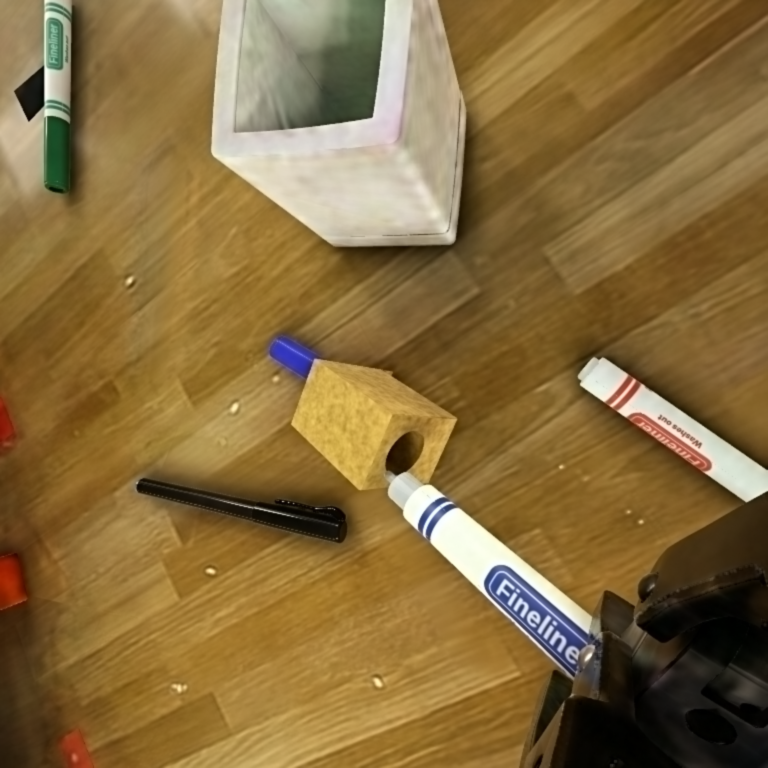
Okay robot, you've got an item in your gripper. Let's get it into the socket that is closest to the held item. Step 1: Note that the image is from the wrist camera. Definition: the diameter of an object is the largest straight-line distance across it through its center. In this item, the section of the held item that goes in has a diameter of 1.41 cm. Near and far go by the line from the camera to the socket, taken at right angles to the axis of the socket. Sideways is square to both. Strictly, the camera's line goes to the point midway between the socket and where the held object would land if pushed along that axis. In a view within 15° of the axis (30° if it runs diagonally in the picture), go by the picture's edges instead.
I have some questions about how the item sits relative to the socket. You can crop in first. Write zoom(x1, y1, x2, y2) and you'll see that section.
zoom(300, 350, 540, 590)
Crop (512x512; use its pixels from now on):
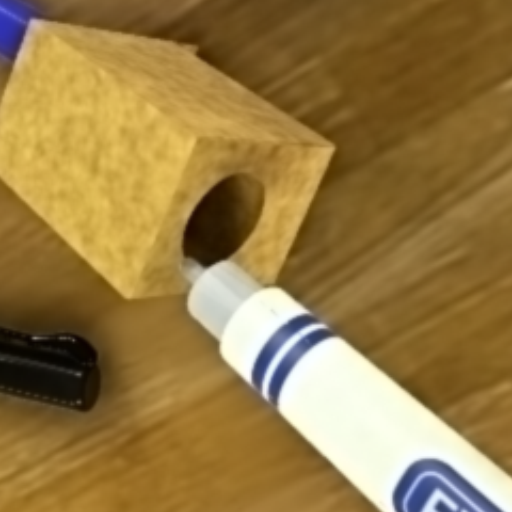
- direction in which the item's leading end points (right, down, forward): [-0.62, -0.42, 0.66]
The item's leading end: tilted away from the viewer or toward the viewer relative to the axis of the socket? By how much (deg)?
away, 1 deg
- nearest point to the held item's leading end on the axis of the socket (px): (230, 225)
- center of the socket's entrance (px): (224, 220)
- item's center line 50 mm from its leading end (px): (413, 467)
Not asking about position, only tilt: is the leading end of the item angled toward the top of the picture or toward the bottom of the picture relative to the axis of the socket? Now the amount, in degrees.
up, 1 deg
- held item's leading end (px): (183, 261)
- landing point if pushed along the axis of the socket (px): (177, 257)
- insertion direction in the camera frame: [-0.63, -0.42, 0.65]
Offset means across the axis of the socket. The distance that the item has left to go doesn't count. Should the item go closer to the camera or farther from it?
Farther
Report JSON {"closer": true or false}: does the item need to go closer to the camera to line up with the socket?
{"closer": false}
